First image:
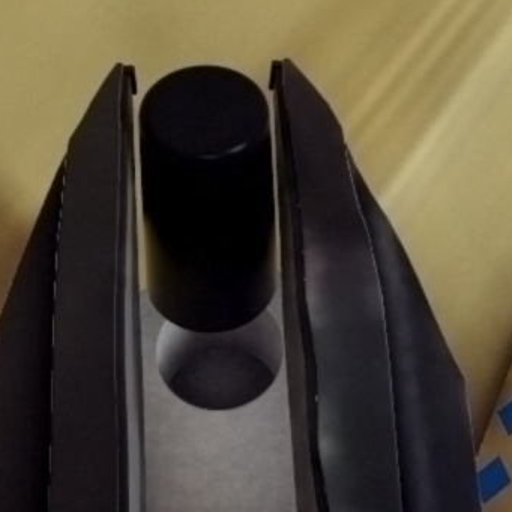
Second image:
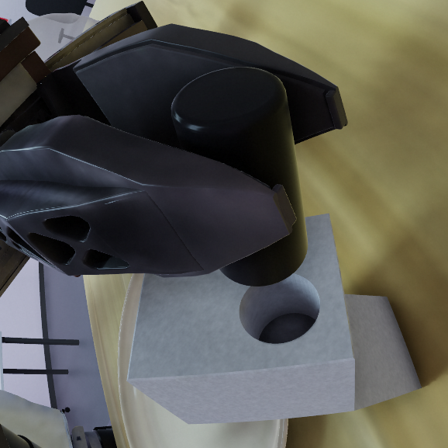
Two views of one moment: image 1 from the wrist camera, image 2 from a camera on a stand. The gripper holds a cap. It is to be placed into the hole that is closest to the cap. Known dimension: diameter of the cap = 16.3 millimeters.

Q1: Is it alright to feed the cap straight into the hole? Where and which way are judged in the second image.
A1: No. Swing the cap's tail end 4 deg left and 5 deg to the far side, pivoting on its leading end. Then guide it straight in.
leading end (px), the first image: [212, 277]
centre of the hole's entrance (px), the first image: [219, 348]
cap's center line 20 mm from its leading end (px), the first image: [207, 172]
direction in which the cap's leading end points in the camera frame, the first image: [-0.02, 0.71, 0.70]
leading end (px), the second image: [260, 246]
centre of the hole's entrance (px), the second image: [279, 306]
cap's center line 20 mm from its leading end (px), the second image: [241, 158]
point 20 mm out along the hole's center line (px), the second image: [258, 246]
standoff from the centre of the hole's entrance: 20 mm
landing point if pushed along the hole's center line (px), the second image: [280, 305]
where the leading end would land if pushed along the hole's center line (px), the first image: [217, 347]
